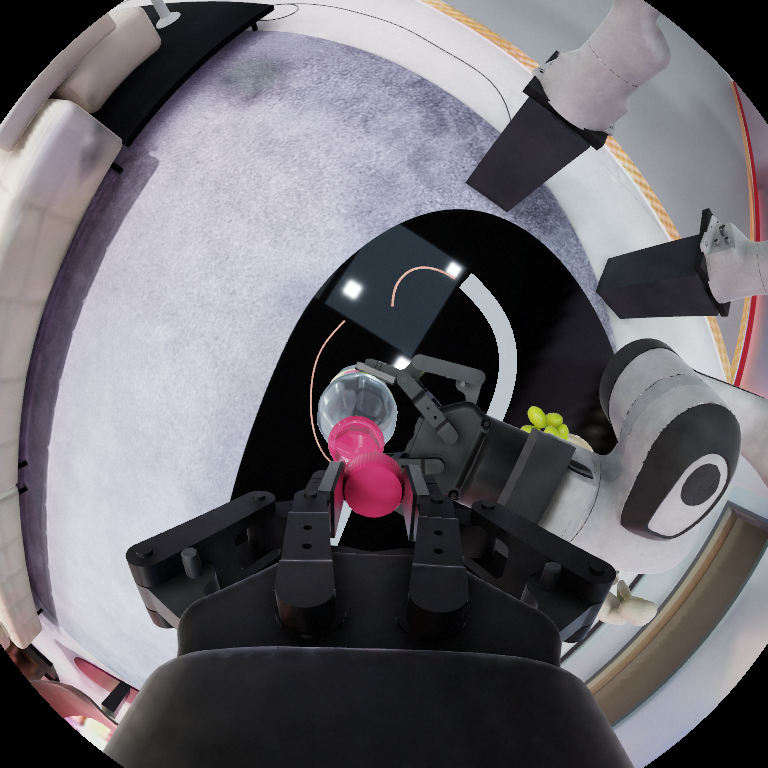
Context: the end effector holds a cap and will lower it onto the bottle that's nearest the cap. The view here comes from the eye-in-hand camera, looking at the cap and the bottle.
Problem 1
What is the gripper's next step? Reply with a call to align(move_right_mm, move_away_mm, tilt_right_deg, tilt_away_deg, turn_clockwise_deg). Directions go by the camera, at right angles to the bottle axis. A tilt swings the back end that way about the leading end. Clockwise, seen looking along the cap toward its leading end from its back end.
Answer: align(-8.2, -13.5, 4, 1, 0)
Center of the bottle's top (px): (356, 453)
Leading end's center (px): (373, 479)
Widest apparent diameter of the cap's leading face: 59 px
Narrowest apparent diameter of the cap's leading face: 53 px
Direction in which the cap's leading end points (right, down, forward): [-0.01, -0.11, 0.99]
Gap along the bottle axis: 4 mm
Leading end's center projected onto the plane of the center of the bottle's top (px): (373, 476)
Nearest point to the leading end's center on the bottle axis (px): (356, 456)
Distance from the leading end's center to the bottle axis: 16 mm
